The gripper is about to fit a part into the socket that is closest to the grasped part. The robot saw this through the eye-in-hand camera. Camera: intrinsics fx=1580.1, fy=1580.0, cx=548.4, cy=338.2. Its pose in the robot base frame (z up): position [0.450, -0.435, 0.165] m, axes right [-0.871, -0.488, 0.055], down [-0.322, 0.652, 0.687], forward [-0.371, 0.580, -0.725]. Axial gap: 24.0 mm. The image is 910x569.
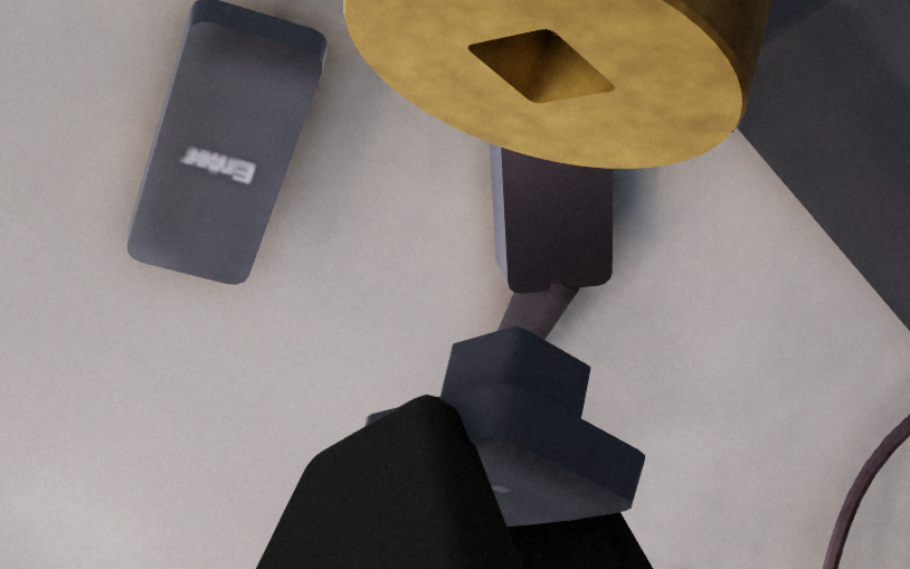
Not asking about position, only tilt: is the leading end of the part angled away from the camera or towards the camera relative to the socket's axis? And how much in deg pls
5 deg away

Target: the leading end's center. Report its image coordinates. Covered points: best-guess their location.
(521, 356)

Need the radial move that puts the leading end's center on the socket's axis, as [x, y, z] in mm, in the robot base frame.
[5.7, -1.2, 0.4]

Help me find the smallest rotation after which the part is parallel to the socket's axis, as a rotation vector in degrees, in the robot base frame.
[-6, 1, 0]

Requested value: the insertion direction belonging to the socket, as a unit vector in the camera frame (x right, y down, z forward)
[0.25, -0.91, 0.33]

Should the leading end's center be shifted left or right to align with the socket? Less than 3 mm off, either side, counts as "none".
left

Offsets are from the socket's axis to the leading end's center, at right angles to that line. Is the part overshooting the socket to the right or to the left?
right

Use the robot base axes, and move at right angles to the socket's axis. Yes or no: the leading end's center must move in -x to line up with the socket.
no

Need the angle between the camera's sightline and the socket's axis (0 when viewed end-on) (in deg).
62

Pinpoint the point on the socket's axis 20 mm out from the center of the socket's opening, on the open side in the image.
(478, 281)

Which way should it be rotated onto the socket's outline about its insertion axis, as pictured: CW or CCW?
CW

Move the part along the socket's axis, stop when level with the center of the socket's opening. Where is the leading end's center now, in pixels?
(592, 101)

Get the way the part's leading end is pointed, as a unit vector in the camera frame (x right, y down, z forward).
[0.18, -0.89, 0.41]

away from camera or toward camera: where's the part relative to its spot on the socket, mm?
away from camera, 3.2 mm

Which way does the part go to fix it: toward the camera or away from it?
Toward the camera, 3.2 mm.

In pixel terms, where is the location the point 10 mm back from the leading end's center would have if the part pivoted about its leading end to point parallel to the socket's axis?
(488, 472)

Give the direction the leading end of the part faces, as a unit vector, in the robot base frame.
[-0.02, -0.43, -0.90]

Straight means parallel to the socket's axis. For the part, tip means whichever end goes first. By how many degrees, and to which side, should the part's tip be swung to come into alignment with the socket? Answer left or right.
3 degrees, right

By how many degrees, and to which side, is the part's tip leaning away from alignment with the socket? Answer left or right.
3 degrees, left

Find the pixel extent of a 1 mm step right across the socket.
11.9

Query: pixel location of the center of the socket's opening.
(541, 67)
